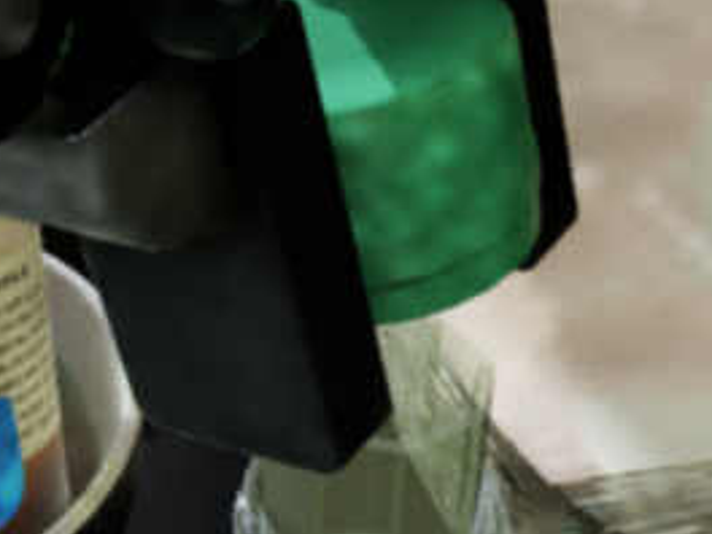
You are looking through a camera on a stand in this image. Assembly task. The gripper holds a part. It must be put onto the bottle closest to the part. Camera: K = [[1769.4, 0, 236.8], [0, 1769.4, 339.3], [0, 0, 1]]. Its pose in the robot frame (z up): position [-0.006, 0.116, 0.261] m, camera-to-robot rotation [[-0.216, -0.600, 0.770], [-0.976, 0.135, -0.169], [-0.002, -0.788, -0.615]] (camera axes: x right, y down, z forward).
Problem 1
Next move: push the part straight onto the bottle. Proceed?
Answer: No. Tilt the part's upper end 12.4° to the right, pivoting on its leading end. Move the part 2 mm away from the viewer. Then guide it straight on.
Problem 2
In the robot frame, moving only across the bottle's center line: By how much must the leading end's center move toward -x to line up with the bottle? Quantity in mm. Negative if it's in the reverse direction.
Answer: -2
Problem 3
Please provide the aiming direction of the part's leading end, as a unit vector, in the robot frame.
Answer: [-0.09, -0.20, -0.98]
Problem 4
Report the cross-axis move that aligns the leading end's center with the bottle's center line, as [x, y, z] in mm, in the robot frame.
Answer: [2.0, -0.8, 0.0]
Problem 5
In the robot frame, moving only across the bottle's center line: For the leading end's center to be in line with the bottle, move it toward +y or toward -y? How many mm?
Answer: -y, 1 mm
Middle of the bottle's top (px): (379, 375)
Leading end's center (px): (386, 237)
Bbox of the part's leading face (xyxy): [237, 156, 541, 329]
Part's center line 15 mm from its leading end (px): (354, 75)
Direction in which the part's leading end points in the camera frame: [0.21, 0.80, 0.57]
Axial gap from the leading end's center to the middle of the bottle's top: 16 mm
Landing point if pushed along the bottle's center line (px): (377, 390)
